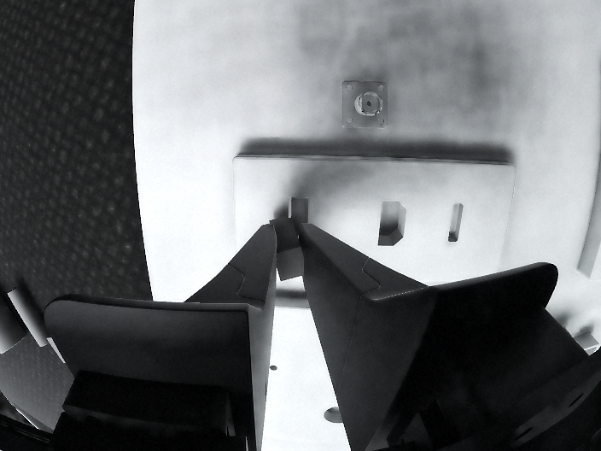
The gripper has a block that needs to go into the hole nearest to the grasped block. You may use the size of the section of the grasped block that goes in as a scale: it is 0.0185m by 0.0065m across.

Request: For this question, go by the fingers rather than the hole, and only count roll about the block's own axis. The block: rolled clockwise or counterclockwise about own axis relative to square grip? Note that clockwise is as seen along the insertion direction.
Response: Counterclockwise

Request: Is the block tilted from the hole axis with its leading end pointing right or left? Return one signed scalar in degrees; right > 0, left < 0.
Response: -11

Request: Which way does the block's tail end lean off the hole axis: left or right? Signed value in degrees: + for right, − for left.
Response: 11
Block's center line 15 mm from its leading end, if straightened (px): (277, 257)
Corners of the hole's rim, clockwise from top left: (288, 197), (308, 197), (306, 245), (287, 244)

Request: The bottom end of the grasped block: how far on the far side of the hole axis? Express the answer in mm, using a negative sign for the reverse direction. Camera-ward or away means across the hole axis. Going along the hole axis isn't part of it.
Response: 8.4

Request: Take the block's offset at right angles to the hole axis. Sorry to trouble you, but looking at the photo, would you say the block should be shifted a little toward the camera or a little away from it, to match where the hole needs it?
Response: toward
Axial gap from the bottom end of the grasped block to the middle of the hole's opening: 2.5 mm
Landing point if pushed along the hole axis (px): (283, 238)
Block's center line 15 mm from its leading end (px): (287, 253)
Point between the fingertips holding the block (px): (283, 238)
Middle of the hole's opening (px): (297, 221)

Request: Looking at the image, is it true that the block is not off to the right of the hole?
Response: Yes

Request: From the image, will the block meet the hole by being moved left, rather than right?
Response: No

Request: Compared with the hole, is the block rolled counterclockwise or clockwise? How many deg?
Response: 15 deg counterclockwise

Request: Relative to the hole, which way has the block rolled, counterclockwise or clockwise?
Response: Counterclockwise
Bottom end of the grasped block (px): (282, 240)

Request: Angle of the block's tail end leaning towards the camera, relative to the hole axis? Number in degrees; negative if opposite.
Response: 9

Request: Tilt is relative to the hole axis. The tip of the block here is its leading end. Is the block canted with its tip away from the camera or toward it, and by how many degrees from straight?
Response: Tip away from the camera, 9°
